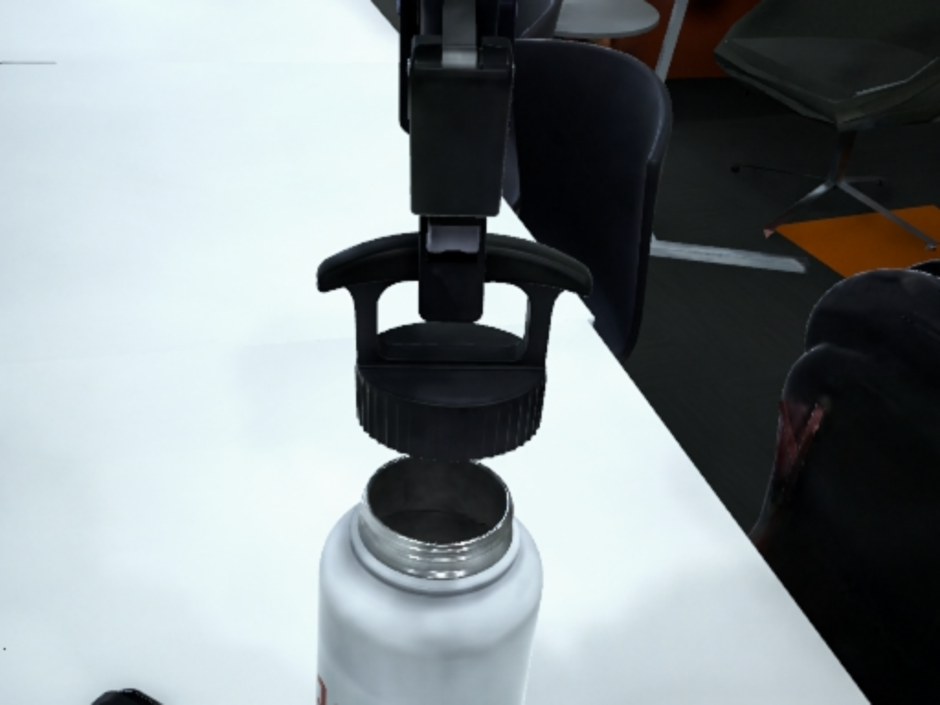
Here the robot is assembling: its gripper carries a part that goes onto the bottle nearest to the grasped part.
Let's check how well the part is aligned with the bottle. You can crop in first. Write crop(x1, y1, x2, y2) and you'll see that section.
crop(270, 300, 580, 610)
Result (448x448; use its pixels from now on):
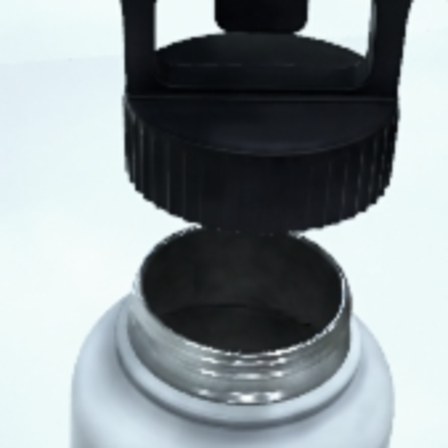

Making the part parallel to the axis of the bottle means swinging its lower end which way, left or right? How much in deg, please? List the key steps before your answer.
Lower end at [258, 165]
30 mm back along its center line: [263, 59]
If it were straight, that would be at [267, 65]
The difference has a component of 4.8 px left
At about 4.06 px/mm, that's 4.8 / 4.06 = 1.2 mm
Its tail end leans asin(1.2 / 30) = 2° that way, so its lower end points right
Answer: 2° left

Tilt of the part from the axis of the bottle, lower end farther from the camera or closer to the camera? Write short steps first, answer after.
Lower end at [258, 165]
30 mm back along its center line: [263, 59]
If it were straight, that would be at [267, 65]
The difference has a component of 6.0 px farther from the camera
At about 2.1 px/mm, that's 6.0 / 2.1 = 2.9 mm
Its tail end leans asin(2.9 / 30) = 6° that way, so its lower end points closer to the camera
Answer: closer

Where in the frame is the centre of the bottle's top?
[243, 283]

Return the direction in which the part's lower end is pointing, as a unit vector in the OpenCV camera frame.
[-0.05, 0.90, 0.44]

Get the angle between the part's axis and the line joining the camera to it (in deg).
61

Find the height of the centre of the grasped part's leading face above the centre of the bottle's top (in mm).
38.2

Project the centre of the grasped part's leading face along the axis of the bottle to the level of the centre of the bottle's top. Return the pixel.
[248, 282]
